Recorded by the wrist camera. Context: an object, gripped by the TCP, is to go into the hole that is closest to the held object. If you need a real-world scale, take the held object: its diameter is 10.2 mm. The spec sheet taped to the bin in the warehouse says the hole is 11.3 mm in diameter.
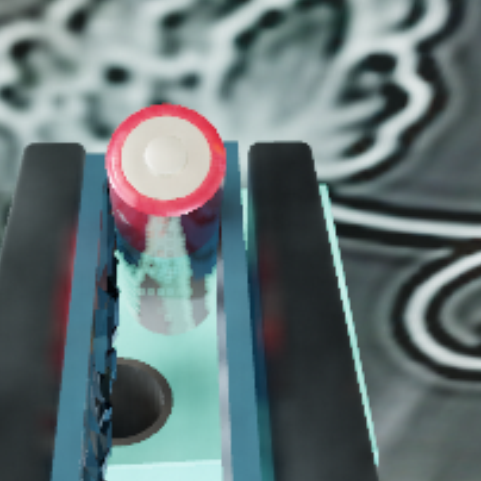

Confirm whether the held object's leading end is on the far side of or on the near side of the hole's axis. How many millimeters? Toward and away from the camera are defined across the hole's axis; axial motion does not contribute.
0.7 mm to the near side
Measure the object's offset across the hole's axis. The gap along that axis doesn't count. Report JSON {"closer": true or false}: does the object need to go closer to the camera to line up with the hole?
{"closer": false}
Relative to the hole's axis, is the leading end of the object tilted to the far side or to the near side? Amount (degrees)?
27 deg to the far side
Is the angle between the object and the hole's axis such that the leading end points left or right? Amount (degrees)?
1 deg right
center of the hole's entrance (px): [116, 400]
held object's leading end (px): [169, 291]
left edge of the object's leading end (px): [123, 293]
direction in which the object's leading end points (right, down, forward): [0.04, 0.31, 0.95]
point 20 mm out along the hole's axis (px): [110, 289]
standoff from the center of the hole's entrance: 20.1 mm
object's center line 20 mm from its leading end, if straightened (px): [167, 160]
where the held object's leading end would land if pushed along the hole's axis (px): [171, 403]
